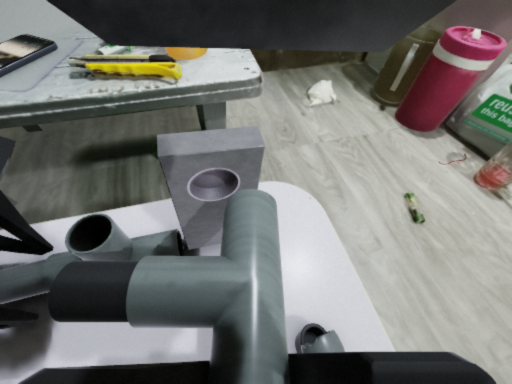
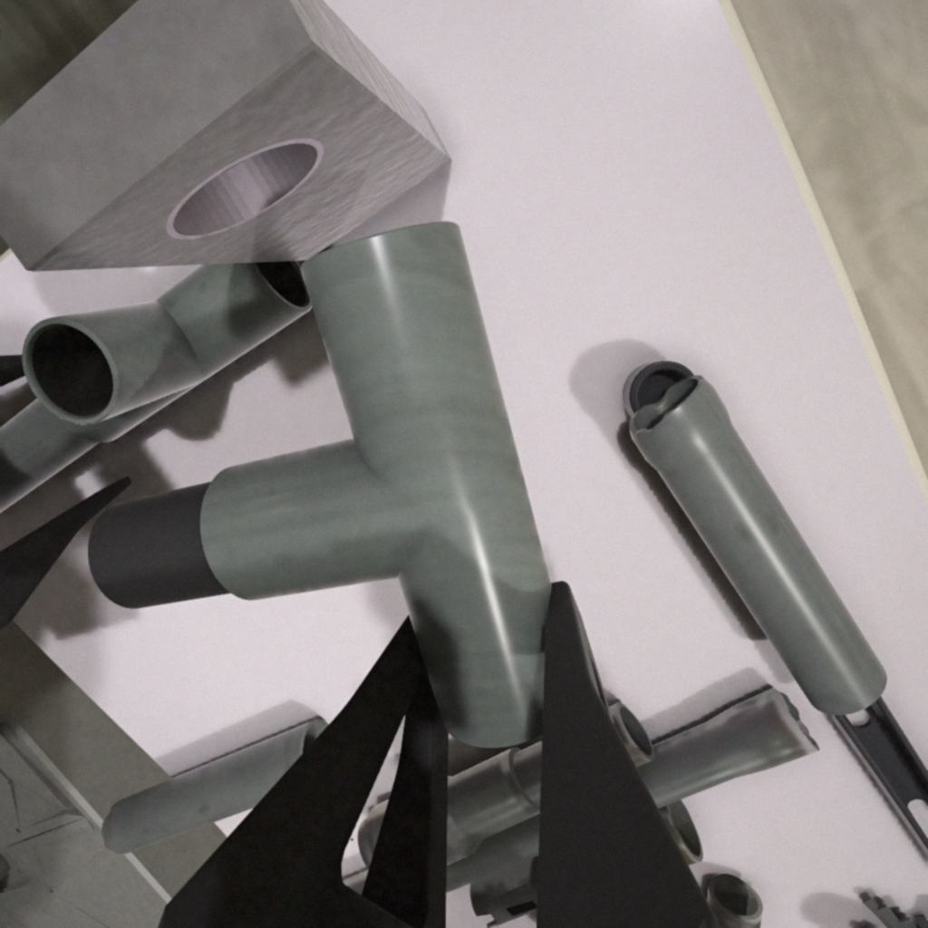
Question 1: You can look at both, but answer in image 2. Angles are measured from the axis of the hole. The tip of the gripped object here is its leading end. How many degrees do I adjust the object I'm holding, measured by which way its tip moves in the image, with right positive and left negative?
-15°
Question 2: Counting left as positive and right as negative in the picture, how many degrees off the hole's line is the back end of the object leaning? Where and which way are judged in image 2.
15°
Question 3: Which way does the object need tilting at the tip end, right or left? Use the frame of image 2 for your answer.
Left
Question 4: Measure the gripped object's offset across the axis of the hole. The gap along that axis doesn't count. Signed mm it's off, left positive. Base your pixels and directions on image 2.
-16.8 mm
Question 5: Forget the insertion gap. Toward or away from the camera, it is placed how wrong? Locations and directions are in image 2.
Too much toward the camera
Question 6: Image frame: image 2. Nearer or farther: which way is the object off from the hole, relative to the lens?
Nearer
